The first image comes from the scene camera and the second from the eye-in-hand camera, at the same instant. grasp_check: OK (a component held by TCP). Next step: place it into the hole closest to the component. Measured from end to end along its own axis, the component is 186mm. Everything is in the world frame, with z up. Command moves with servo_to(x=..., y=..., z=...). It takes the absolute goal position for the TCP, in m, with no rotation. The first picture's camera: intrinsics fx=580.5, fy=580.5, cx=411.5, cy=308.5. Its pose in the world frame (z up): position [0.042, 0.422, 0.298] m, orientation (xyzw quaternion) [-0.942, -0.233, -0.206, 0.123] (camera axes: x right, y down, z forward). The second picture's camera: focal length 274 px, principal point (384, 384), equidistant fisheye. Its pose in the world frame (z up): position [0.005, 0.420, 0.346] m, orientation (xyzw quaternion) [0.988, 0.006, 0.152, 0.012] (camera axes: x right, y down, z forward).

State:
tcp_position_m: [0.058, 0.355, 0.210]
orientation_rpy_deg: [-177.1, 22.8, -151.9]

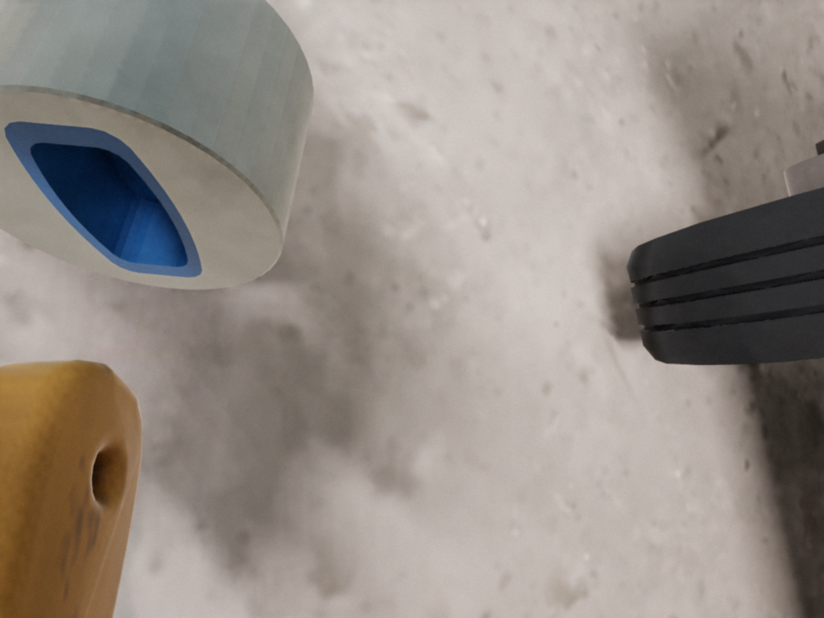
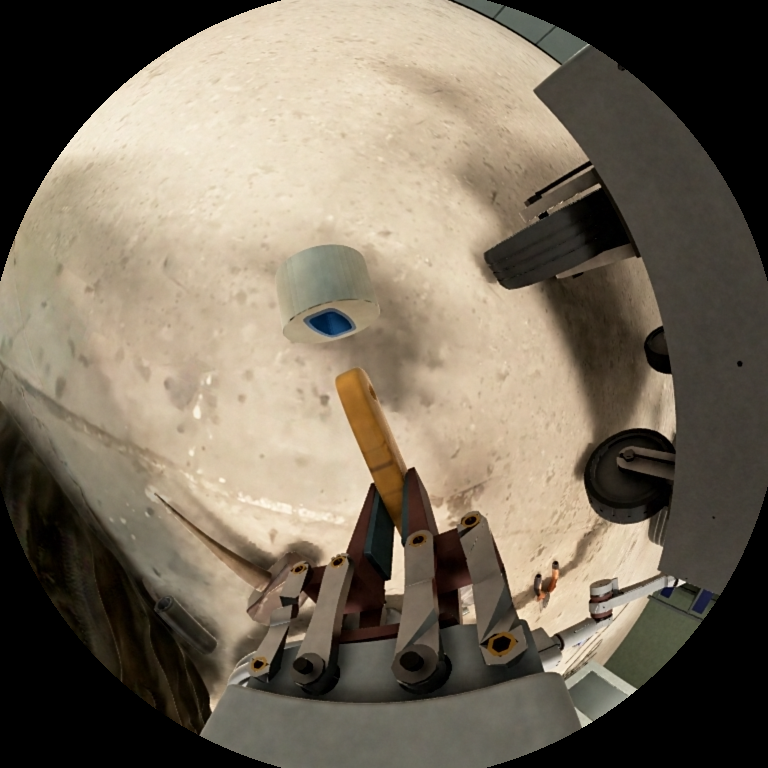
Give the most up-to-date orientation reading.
[-177.1, 22.8, -151.9]
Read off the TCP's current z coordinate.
0.210
